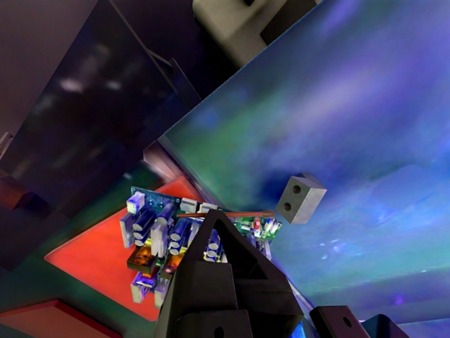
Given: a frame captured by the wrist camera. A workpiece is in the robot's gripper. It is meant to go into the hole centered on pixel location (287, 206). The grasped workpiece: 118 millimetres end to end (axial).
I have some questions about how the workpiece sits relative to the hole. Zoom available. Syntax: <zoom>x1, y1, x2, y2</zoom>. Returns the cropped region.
<zoom>230, 170, 330, 270</zoom>
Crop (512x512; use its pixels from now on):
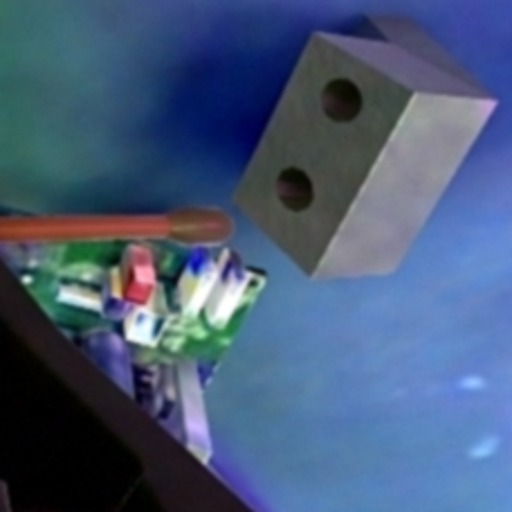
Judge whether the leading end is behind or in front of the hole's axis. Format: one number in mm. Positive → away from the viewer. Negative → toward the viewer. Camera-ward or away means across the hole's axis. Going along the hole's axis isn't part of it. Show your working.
Leading end at (226, 225), hole at (294, 189)
Gap along the axis ≈ 32.4 mm
Pushed straight in, it lands at (314, 223)
Its miss has a component of 15.2 px toward the viewer
Scale that way ≈ 3.15 px/mm
Offset = 15.2 / 3.15 = 4.8 mm
Answer: -4.8
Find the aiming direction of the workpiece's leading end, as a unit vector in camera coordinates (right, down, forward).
[0.89, 0.13, 0.44]
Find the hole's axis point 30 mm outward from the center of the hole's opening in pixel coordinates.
(215, 189)
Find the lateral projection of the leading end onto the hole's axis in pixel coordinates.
(208, 189)
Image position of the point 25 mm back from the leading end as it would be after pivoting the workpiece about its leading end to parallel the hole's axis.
(148, 228)
